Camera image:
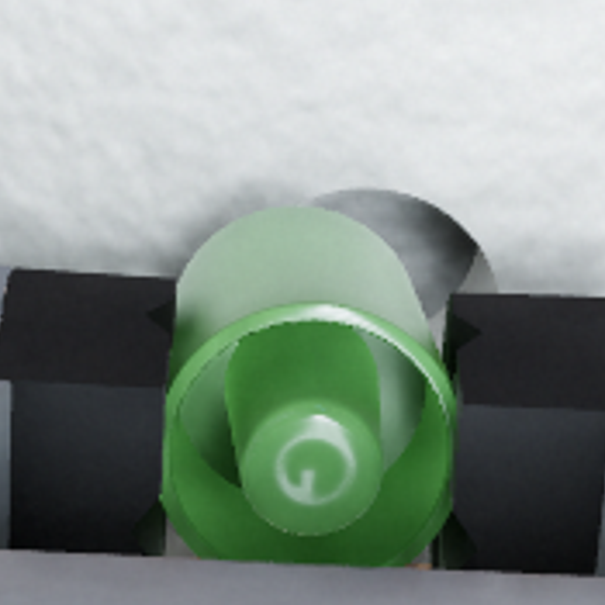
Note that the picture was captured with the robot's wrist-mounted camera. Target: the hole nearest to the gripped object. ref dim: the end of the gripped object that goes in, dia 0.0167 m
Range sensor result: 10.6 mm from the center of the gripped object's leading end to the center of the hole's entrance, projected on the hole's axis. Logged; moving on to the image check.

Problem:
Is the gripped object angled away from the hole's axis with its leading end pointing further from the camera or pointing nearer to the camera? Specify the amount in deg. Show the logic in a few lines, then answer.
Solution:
If it were straight, the gripped object would be seen about 23° from end-on
It's seen about 17° from end-on
Its rear end leans 23 - 17 = 6° nearer to the camera, so its leading end points further from the camera
=> 6° further
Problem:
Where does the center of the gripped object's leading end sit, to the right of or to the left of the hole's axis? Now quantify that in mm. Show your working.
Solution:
Leading end at x=294, y=323, hole at x=363, y=316
Gap along the axis ≈ 10.6 mm
Pushed straight in, it lands at x=290, y=260
Its miss has a component of 67.6 px to the left
Scale that way ≈ 15.13 px/mm
Offset = 67.6 / 15.13 = 4.5 mm
=> 4.5 mm left
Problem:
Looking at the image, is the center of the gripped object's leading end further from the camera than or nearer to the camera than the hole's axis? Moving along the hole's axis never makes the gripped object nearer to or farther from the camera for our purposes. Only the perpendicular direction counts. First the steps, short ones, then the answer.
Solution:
Leading end at x=294, y=323, hole at x=363, y=316
Gap along the axis ≈ 10.6 mm
Pushed straight in, it lands at x=290, y=260
Its miss has a component of 63.1 px nearer to the camera
Scale that way ≈ 13.98 px/mm
Offset = 63.1 / 13.98 = 4.5 mm
=> nearer
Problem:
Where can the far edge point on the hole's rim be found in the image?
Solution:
x=374, y=440
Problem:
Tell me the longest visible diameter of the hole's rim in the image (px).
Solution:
274
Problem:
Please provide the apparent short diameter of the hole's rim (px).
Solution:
251
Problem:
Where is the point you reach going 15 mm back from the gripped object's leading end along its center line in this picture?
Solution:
x=303, y=400
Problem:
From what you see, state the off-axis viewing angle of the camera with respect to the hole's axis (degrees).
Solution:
23
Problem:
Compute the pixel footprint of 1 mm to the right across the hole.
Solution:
15.1
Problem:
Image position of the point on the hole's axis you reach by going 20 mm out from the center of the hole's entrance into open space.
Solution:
x=379, y=446
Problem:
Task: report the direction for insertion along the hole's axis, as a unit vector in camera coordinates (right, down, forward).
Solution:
[-0.07, -0.36, 0.93]
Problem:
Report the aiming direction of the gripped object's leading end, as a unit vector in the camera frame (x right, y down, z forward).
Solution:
[-0.08, -0.26, 0.96]
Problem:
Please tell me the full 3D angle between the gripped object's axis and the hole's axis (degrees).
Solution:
6
